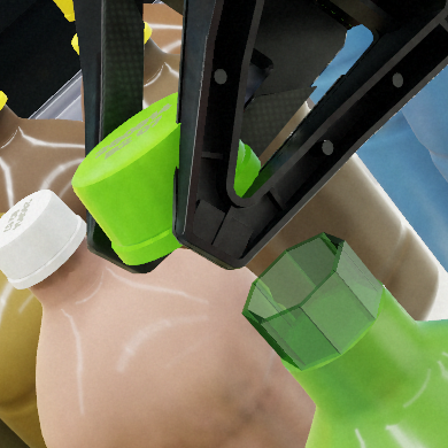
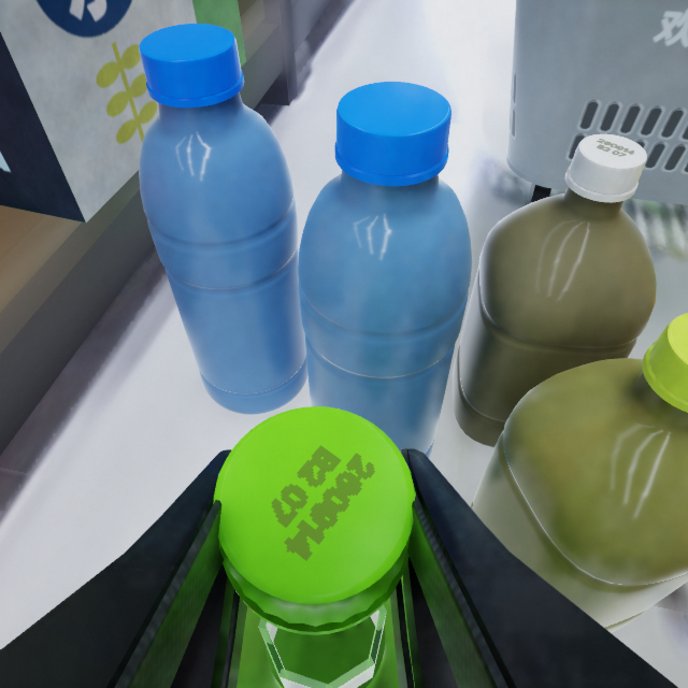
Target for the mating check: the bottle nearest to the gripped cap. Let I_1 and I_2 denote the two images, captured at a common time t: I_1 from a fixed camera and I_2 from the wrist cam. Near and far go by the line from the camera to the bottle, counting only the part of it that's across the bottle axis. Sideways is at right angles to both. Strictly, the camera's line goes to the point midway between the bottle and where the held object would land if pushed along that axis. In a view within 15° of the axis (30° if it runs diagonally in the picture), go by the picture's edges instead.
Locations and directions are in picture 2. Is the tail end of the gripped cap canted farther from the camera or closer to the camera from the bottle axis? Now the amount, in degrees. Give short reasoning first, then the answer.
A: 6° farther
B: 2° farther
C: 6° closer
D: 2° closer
If it were straight, the gripped cap would be seen about 22° from end-on
It's seen about 16° from end-on
Its tail end leans 22 - 16 = 6° closer to the camera, so its leading end points farther from the camera
So: C
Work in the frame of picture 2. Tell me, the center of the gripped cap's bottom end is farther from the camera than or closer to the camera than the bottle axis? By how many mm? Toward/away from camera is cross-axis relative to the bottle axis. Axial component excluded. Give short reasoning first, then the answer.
Picture 2: leading end at (316, 530), bottle at (322, 618)
Picture 1: leading end at (190, 209), bottle at (292, 277)
Let g be the gap along the axis, d the offset away from picture 2's camera, and s the offset to the right in picture 2
s ≈ 0.9 mm
In picture 2 it looks 13.7 mm out along the axis: 0.24 g + 0.97 d - 0.01 s = 13.7
In picture 1 it looks 22.5 mm out along the axis: 0.9 g - 0.25 d + 0.34 s = 22.5
Solving: g = 26.7 mm, d = 7.5 mm
So: 7.5 mm farther
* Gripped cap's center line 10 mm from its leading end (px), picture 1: (159, 168)
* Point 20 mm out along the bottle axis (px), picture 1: (233, 206)
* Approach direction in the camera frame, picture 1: [0.57, 0.69, 0.45]
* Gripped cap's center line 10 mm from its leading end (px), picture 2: (315, 511)
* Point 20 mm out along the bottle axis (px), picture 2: (318, 587)
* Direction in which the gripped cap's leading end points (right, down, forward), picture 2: [-0.03, 0.58, 0.82]
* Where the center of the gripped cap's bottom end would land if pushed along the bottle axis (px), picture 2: (322, 579)
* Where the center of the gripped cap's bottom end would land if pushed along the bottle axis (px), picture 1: (272, 304)
